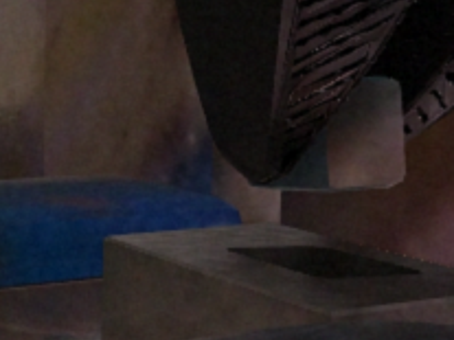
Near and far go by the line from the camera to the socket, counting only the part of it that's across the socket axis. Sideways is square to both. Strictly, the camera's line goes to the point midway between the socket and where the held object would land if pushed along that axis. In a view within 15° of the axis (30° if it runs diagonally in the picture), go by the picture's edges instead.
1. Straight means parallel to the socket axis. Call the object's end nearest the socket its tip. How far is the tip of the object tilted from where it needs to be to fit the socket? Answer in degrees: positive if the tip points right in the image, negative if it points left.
+5.3°
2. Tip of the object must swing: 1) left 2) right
1
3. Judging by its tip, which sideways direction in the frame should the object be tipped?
Left
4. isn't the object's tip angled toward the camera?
yes
